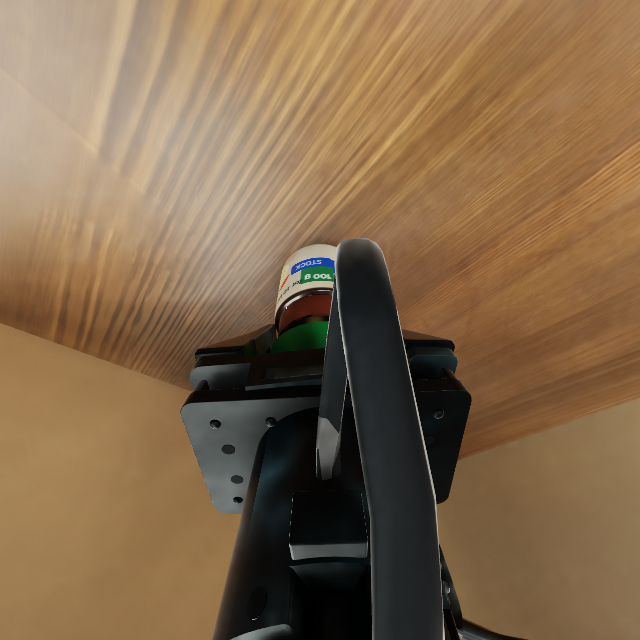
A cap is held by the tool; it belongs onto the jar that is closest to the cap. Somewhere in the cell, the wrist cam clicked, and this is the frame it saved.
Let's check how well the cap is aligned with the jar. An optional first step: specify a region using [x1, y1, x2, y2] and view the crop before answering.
[250, 260, 430, 440]
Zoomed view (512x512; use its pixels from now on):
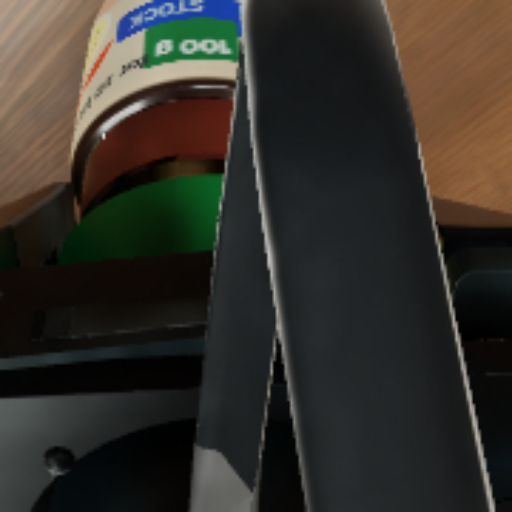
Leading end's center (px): [208, 276]
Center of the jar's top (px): [204, 246]
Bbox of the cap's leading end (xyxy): [58, 174, 358, 355]
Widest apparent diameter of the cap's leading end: 301 px
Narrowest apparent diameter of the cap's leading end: 180 px
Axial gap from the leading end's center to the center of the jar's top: 9.5 mm
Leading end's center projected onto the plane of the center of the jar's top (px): [207, 244]
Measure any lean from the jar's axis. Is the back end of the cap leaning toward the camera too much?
No
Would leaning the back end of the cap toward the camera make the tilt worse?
No
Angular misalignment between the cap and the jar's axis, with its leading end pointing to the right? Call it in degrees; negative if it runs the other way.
-0.2
